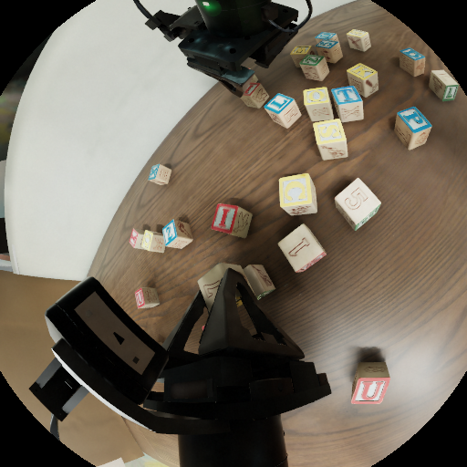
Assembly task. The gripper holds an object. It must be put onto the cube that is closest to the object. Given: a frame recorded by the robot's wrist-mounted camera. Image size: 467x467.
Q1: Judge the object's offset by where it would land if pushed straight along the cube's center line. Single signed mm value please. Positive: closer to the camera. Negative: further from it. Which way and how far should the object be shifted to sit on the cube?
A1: 2
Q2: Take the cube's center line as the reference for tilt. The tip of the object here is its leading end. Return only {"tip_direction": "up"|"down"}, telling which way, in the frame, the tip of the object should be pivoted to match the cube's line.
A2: {"tip_direction": "up"}
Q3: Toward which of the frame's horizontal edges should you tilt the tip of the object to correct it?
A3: Toward the top edge
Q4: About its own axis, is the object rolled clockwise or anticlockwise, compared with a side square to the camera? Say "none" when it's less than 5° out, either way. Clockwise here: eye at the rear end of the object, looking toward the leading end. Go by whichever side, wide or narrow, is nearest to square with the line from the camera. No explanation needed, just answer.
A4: Anticlockwise
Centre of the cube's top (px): x=244, y=285
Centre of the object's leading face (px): x=236, y=288
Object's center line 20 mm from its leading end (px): x=222, y=288
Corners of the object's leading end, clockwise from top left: x=219, y=282, x=241, y=265, x=256, y=295, x=232, y=310
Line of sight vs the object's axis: 36°
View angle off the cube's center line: 31°
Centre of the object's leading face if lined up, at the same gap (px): x=238, y=286
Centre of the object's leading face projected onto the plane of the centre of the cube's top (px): x=243, y=287
